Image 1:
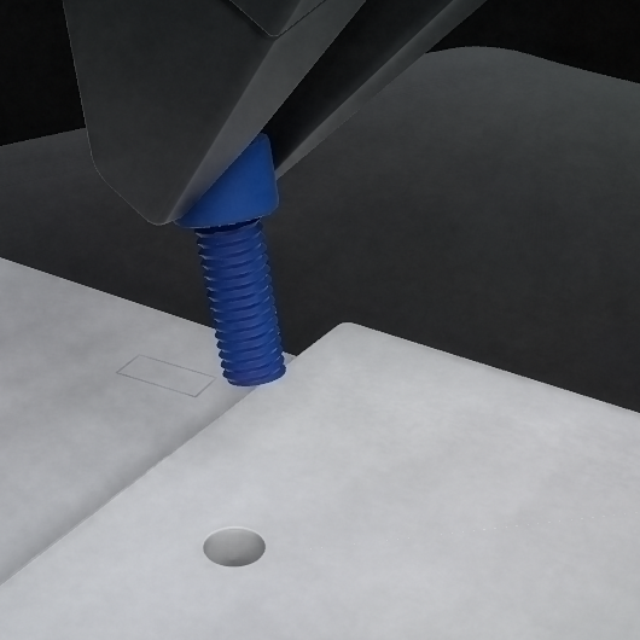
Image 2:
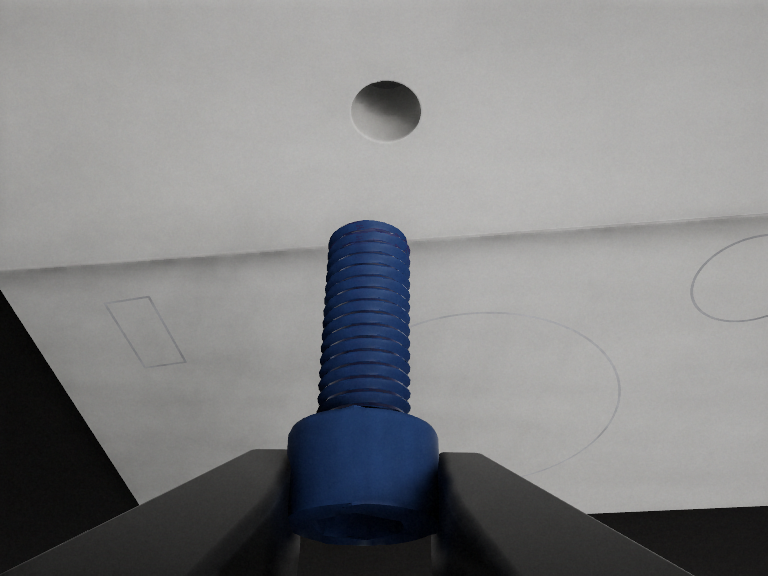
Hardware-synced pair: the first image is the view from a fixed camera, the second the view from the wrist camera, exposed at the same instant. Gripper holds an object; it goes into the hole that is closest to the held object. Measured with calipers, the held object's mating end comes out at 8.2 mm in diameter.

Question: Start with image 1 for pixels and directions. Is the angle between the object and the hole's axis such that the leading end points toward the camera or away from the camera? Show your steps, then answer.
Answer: If it were straight, the object would be seen about 60° from end-on
It's seen about 69° from end-on
Its rear end leans 69 - 60 = 9° away from the camera, so its leading end points toward the camera
So: Toward
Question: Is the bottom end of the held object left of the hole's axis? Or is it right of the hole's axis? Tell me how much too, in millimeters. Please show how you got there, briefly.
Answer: Leading end at [255, 374], hole at [234, 546]
Gap along the axis ≈ 29.4 mm
Pushed straight in, it lands at [255, 548]
Its miss has a component of 21.3 px right
Scale that way ≈ 6.74 px/mm
Offset = 21.3 / 6.74 = 3.2 mm
So: Right, 3.2 mm
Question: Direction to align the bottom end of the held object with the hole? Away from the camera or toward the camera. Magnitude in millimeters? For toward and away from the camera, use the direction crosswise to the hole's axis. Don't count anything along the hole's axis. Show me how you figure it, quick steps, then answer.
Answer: Image 1: leading end at [255, 374], hole at [234, 546]
Image 2: leading end at [369, 244], hole at [385, 112]
Let g be the gap along the axis, d the offset away from image 1's camera, and s the offset to the right in image 1
s ≈ 3.2 mm
In image 1 it looks 22.2 mm out along the axis: 0.77 g + 0.64 d - 0.01 s = 22.2
In image 2 it looks -1.6 mm across the axis (right is positive): -0.76 d - 0.64 s = -1.6
Solving: g = 29.4 mm, d = -0.6 mm
So: Away, 0.6 mm
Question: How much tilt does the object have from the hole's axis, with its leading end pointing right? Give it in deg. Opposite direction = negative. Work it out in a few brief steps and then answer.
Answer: Leading end at [255, 374]
20 mm back along its center line: [224, 216]
If it were straight, that would be at [254, 223]
The difference has a component of 29.7 px left
At about 8.58 px/mm, that's 29.7 / 8.58 = 3.5 mm
Its rear end leans asin(3.5 / 20) = 10° that way, so its leading end points right
So: +10
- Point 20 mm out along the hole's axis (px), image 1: [231, 433]
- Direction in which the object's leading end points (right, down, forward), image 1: [0.11, 0.84, 0.54]
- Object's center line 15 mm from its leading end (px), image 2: [366, 379]
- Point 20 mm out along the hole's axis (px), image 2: [385, 208]
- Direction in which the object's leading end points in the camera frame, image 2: [0.01, -0.85, 0.53]
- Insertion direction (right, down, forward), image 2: [0.01, -0.70, 0.71]
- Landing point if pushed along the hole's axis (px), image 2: [373, 93]
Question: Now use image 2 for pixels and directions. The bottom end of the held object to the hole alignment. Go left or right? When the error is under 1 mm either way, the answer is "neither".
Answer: Right
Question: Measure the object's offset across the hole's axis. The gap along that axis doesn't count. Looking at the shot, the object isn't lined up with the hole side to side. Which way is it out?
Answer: Left
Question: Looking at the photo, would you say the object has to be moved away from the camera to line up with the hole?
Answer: Yes
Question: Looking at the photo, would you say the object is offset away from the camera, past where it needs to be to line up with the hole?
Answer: No
